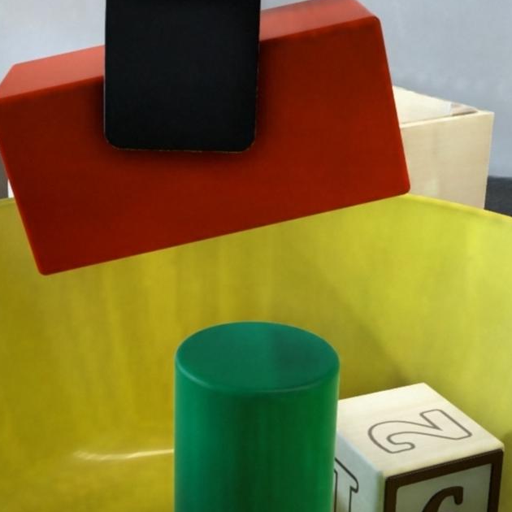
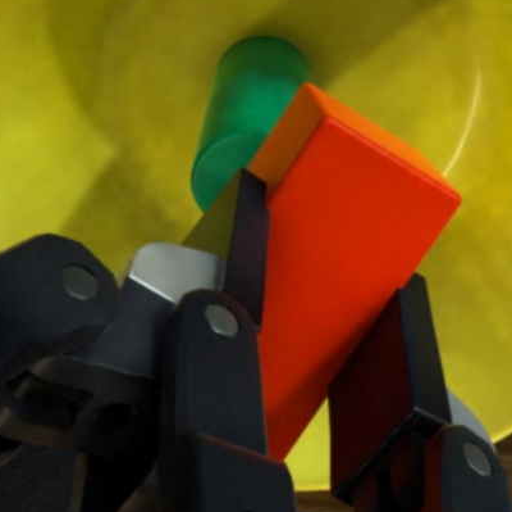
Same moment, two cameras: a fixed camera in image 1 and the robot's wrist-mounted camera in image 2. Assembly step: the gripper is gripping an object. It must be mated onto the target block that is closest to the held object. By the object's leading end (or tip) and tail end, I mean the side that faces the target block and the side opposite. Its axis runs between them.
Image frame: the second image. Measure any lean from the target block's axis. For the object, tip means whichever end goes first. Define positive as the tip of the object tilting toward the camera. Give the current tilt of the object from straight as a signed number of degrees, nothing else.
-13.2
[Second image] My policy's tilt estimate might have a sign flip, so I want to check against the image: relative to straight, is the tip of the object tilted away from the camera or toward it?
The tip is tilted away from the camera.
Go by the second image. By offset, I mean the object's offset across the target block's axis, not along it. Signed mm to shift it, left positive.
7 mm
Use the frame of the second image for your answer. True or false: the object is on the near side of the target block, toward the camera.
True
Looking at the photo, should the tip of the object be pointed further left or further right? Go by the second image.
It should be pointed further right.
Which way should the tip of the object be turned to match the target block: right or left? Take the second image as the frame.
Right
